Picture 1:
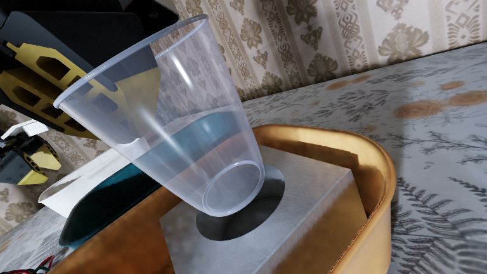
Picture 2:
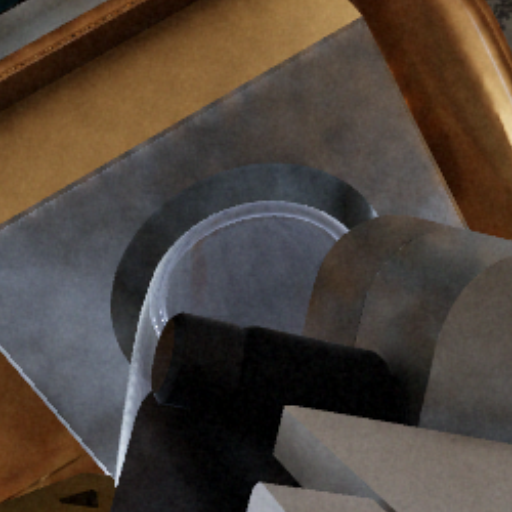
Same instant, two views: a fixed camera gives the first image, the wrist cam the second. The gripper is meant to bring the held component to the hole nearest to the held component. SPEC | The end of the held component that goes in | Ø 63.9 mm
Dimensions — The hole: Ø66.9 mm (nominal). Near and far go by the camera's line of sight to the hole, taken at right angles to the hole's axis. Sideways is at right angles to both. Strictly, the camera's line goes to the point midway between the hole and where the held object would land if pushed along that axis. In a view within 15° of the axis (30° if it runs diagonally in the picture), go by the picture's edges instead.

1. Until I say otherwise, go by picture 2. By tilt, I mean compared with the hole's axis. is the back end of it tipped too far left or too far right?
left
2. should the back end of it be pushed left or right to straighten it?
right
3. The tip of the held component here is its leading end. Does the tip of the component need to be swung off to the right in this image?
No.
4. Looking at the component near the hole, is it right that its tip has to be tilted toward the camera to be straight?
No
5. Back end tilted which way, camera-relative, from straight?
Away from the camera.
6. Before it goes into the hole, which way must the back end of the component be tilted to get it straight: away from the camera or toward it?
The back end must be tilted 3° toward the camera.
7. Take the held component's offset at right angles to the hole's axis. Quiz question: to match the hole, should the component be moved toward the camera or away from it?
Away from it
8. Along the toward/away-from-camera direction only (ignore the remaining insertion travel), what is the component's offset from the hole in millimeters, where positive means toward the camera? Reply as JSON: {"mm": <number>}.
{"mm": 5}
